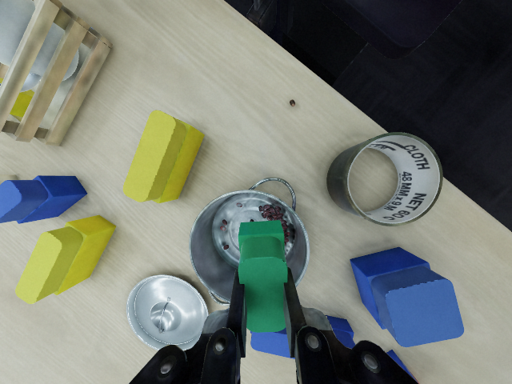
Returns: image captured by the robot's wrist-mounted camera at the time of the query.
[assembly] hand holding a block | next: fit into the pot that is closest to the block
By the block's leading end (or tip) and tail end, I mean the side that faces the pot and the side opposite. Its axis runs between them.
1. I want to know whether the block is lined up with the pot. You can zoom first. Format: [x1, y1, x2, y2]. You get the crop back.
[160, 114, 430, 384]
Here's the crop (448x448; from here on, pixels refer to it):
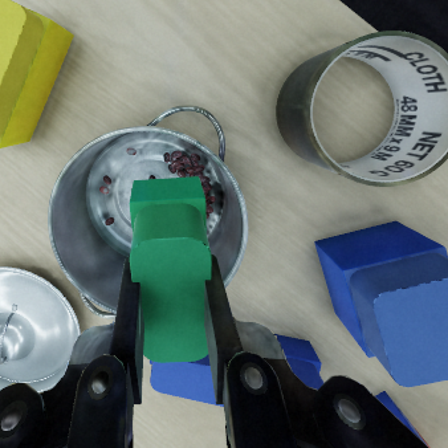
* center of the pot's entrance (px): (144, 226)
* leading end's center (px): (169, 234)
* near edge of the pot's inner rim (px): (162, 131)
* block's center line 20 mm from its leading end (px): (171, 265)
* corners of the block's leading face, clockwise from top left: (132, 180), (199, 176), (201, 281), (143, 283)
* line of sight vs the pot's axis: 26°
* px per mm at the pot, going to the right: 1.7
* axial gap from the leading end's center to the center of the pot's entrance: 23.4 mm
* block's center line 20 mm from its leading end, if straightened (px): (167, 256)
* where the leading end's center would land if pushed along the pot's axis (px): (171, 215)
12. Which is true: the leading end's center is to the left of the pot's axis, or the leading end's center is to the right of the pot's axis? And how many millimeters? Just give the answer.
14.1 mm right
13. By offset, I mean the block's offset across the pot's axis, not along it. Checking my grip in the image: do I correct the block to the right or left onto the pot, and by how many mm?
Left, 14.1 mm
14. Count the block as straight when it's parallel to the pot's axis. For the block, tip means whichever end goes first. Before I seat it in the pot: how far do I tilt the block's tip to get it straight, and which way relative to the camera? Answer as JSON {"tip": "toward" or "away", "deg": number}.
{"tip": "away", "deg": 12}
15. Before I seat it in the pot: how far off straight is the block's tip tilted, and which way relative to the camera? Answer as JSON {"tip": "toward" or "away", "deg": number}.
{"tip": "toward", "deg": 12}
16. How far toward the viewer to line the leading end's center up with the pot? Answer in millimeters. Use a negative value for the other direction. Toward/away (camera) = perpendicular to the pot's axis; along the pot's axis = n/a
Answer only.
-10.5
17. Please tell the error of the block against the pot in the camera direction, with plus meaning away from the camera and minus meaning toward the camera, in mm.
-10.5 mm
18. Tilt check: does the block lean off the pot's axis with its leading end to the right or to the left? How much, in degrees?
7° left
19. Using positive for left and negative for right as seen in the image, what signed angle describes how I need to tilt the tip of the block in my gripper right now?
-7°
